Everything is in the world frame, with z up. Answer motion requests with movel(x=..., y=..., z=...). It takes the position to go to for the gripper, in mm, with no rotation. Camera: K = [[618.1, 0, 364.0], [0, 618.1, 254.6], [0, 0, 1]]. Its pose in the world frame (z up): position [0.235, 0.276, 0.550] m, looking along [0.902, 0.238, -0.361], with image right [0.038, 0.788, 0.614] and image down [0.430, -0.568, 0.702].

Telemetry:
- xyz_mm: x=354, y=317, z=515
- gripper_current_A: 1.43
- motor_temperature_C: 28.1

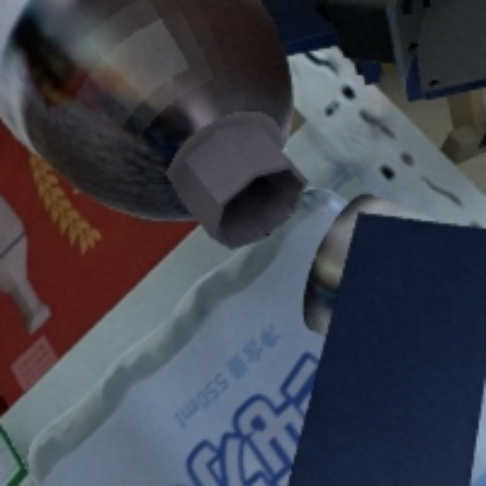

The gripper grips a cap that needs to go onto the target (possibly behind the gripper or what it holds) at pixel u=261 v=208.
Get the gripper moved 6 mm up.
movel(x=354, y=317, z=521)
